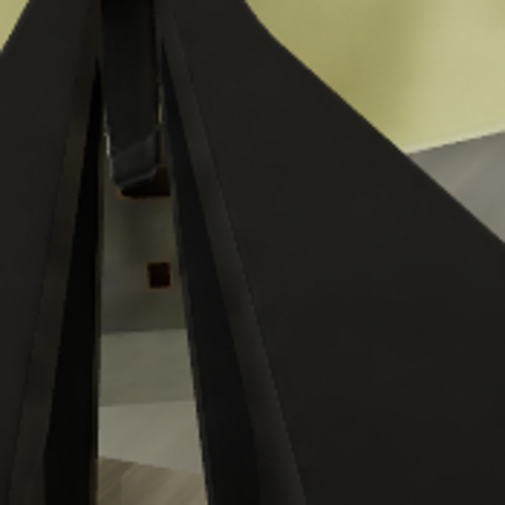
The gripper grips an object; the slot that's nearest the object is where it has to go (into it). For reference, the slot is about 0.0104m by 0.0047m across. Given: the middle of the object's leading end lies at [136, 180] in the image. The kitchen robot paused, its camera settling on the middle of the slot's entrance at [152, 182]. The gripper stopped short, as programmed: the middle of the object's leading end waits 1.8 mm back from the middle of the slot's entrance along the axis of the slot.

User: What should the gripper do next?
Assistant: Tilt the object's back end 3° to the right and 7° away from the viewer, pivoting on its leading end. Roll it 10° clockwise, as seen from its back end. Shift the object 2.7 mm to the right and 1.0 mm away from the viewer. Then slide it straight in.

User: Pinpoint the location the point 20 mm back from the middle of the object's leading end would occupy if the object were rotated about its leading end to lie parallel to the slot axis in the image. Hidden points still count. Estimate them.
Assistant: [141, 103]

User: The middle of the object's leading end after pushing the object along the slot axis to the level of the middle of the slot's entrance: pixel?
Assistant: [135, 187]
